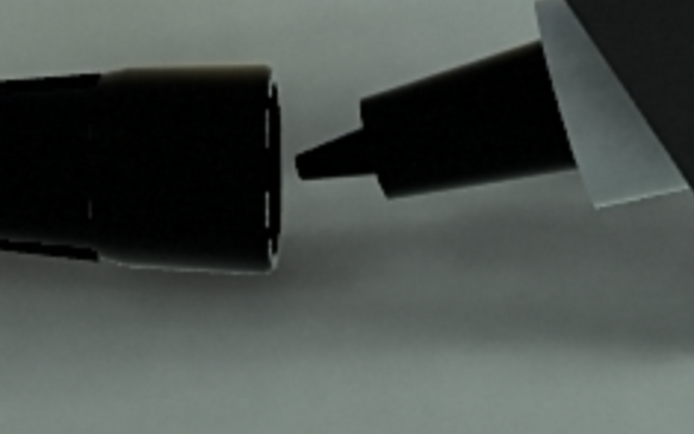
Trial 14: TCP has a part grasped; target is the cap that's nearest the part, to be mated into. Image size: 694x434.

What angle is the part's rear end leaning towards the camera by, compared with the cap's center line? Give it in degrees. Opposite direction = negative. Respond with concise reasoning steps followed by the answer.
If it were straight, the part would be seen about 86° from end-on
It's seen about 79° from end-on
Its rear end leans 86 - 79 = 7° closer to the camera, so its leading end points farther from the camera
Answer: 7
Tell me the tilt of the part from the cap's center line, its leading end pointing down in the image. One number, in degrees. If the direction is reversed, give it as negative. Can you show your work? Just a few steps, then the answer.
Leading end at (298, 168)
20 mm back along its center line: (565, 102)
If it were straight, that would be at (576, 173)
The difference has a component of 69.8 px up in the image
At about 13.74 px/mm, that's 69.8 / 13.74 = 5.1 mm
Its rear end leans asin(5.1 / 20) = 15° that way, so its leading end points down in the image
Answer: 15
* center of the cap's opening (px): (274, 168)
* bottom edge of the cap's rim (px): (274, 257)
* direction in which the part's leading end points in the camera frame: [-0.89, 0.27, 0.36]
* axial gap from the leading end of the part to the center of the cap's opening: 1.9 mm
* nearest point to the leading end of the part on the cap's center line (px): (299, 169)
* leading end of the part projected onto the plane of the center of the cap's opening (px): (273, 167)
